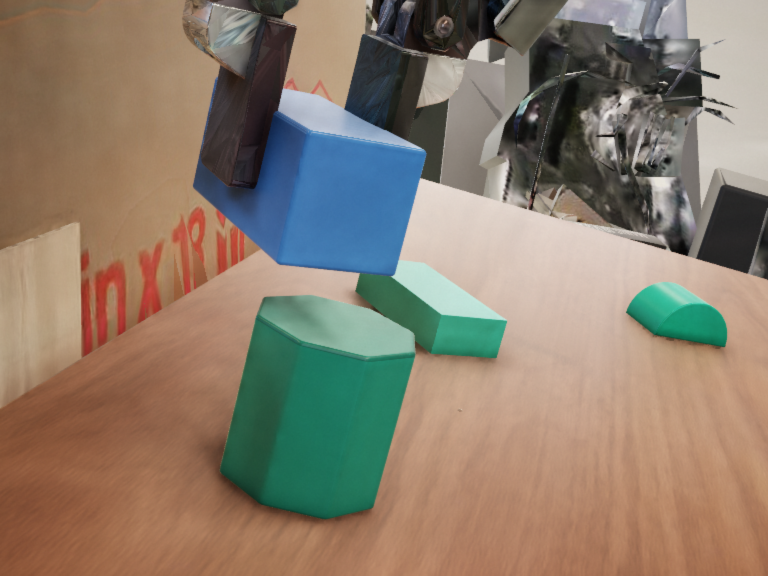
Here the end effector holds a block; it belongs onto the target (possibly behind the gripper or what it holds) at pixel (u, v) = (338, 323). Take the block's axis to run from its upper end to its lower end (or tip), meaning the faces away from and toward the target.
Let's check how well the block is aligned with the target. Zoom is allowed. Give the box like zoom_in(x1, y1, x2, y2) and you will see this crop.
zoom_in(100, 20, 570, 490)
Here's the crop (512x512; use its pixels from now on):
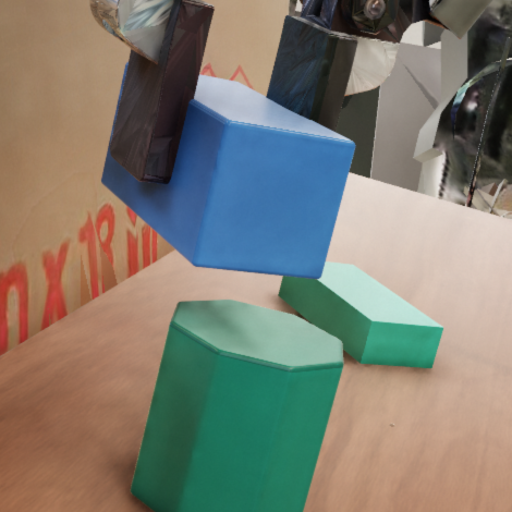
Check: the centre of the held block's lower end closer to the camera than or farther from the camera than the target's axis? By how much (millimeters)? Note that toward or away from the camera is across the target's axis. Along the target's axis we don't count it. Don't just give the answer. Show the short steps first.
Lower end at (203, 229), target at (259, 331)
Gap along the axis ≈ 16.0 mm
Pushed straight on, it lands at (186, 297)
Its miss has a component of 15.0 px farther from the camera
Scale that way ≈ 1.37 px/mm
Offset = 15.0 / 1.37 = 10.9 mm
=> farther, 10.9 mm
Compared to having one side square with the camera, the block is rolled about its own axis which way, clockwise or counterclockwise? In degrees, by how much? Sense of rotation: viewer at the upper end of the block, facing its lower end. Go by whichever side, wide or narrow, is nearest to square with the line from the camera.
counterclockwise, 25°
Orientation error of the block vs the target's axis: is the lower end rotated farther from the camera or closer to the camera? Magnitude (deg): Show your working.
Lower end at (203, 229)
20 mm back along its center line: (224, 140)
If it were straight, that would be at (224, 140)
The difference has a component of 0.1 px farther from the camera
At about 0.8 px/mm, that's 0.1 / 0.8 = 0.1 mm
Its upper end leans asin(0.1 / 20) = 0° that way
=> 0°
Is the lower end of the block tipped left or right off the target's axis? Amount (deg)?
0°
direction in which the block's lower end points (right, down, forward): [-0.24, 0.94, 0.26]
